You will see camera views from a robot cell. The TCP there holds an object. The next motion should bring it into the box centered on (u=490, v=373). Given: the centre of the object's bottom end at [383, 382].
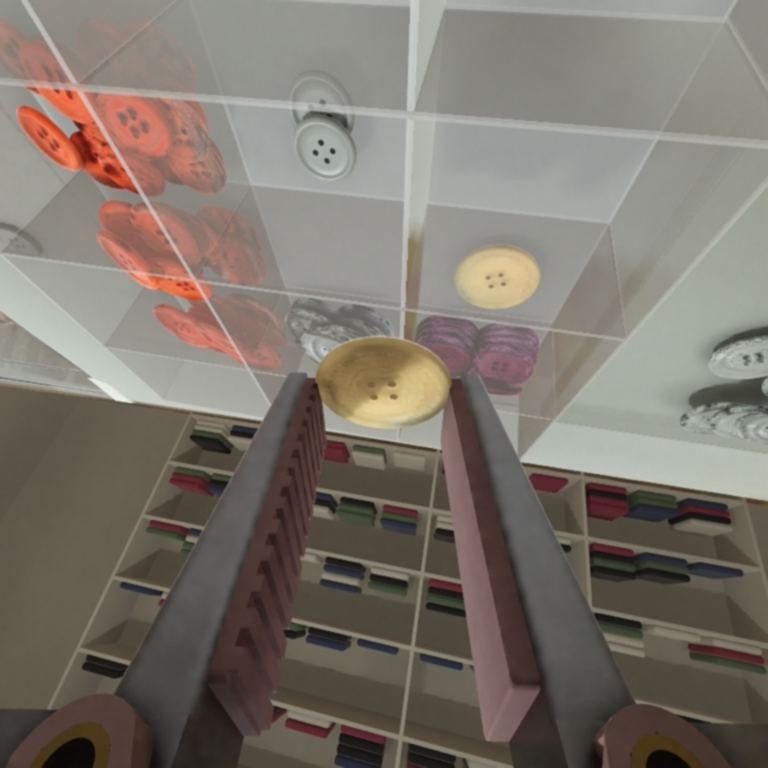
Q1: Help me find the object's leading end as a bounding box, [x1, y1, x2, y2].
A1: [318, 333, 450, 419]

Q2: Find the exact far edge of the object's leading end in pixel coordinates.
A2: [387, 419]

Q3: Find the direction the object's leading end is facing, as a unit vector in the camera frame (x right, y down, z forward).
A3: [0.07, -0.77, 0.63]

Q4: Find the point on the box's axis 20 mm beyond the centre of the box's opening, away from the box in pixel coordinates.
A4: [486, 432]

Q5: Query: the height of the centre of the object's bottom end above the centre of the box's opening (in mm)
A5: 24.8 mm

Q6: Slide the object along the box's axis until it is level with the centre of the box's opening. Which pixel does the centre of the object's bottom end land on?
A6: [402, 299]

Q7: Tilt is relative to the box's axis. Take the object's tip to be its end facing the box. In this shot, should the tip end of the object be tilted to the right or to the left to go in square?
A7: It should be tilted to the right.

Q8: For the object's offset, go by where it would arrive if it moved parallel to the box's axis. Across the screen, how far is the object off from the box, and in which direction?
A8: 26.8 mm to the left

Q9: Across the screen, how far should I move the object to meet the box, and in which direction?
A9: 26.8 mm to the right

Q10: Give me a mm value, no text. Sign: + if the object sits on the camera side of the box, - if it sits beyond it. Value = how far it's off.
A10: 29.3

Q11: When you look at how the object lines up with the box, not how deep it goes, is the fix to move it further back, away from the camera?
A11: Yes

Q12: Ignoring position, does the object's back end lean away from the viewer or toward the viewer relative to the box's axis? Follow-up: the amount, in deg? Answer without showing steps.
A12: Toward, 9 deg

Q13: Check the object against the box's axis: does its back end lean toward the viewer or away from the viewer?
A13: Toward
